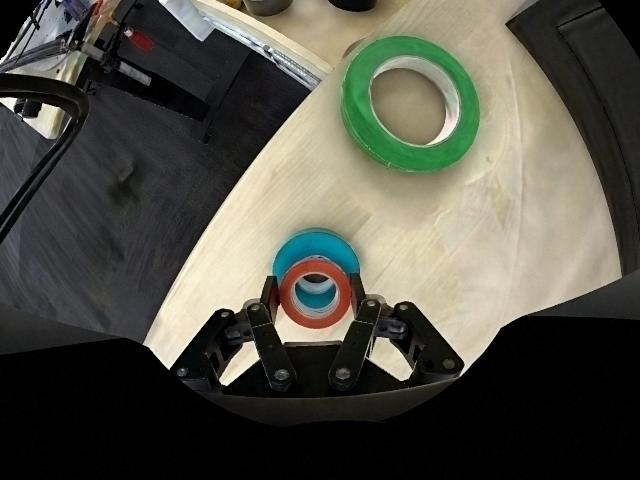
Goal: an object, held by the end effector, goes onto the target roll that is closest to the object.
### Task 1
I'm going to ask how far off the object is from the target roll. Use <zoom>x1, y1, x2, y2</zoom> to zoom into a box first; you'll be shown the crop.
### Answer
<zoom>210, 190, 400, 380</zoom>
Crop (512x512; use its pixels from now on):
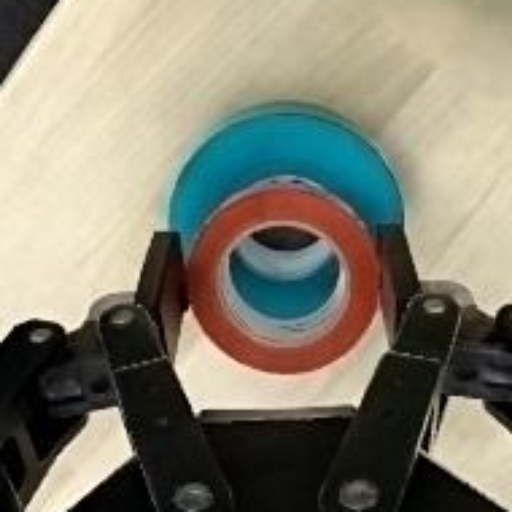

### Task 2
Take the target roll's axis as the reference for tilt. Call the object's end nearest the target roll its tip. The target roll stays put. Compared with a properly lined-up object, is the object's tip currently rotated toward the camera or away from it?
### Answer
The tip is rotated 12° away from the camera.

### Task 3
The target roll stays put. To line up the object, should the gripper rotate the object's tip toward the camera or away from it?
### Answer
Rotate the tip 12° toward the camera.

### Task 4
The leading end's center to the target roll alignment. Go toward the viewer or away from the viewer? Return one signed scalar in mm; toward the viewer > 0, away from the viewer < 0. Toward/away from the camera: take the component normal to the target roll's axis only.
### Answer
+8
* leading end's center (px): (284, 267)
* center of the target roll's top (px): (285, 230)
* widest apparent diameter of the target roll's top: 237 px
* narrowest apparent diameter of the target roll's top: 217 px
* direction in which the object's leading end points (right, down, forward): [0.00, -0.04, 1.00]
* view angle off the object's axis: 14 degrees
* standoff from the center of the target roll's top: 9 mm
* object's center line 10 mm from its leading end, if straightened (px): (284, 282)
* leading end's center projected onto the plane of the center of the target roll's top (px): (285, 254)
